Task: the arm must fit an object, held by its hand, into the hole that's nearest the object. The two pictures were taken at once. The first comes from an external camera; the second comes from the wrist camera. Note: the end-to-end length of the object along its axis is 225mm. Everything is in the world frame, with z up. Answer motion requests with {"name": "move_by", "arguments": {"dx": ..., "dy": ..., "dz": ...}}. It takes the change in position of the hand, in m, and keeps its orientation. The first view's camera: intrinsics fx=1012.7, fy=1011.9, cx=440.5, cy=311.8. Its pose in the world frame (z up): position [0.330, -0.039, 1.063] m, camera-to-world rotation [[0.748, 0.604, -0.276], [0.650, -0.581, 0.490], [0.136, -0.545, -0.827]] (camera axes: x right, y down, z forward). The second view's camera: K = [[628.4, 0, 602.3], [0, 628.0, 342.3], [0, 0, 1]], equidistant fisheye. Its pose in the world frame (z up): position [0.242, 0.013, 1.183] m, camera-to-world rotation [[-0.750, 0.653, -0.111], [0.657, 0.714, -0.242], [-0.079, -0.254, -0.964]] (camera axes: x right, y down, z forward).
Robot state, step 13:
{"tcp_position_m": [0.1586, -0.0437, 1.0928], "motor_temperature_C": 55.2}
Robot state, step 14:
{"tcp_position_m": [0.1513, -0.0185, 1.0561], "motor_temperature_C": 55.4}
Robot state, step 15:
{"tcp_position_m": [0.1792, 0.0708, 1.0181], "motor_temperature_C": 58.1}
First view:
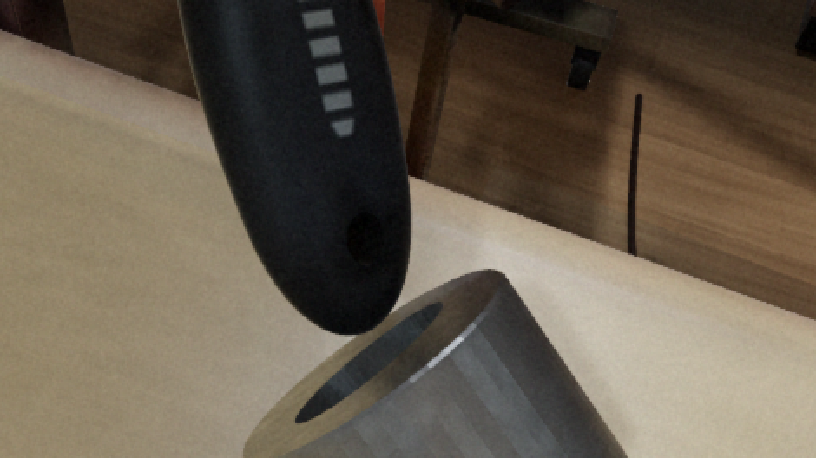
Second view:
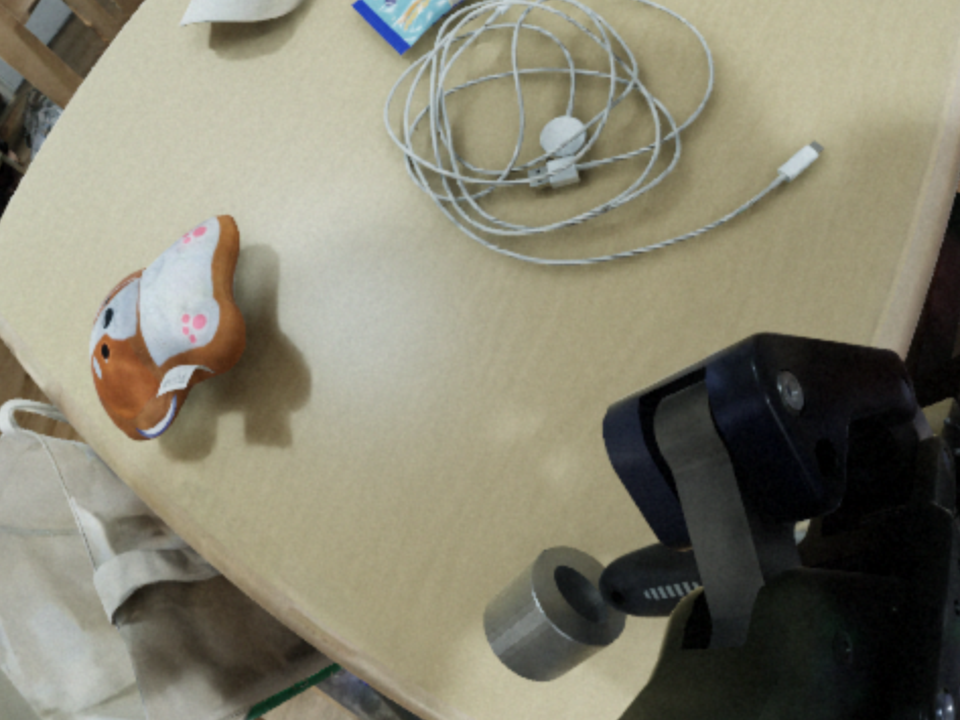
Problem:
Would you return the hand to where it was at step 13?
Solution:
{"name": "move_by", "arguments": {"dx": -0.0206, "dy": -0.1145, "dz": 0.0747}}
